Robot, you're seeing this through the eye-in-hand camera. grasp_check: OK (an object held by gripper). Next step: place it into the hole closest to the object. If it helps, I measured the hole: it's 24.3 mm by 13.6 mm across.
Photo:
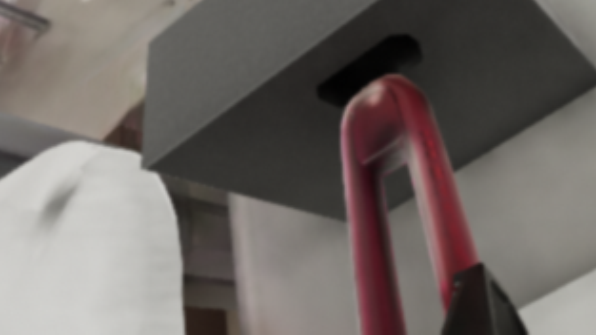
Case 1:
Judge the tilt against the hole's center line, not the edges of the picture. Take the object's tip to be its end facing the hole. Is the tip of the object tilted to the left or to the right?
The tip is tilted to the right.
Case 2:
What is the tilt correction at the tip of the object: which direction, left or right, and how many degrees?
Left, 6°
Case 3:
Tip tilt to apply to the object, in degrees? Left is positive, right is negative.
+6°
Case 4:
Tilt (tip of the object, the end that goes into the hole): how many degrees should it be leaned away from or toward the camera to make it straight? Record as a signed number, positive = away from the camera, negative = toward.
-6°
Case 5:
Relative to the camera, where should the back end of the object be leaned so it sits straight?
Away from the camera
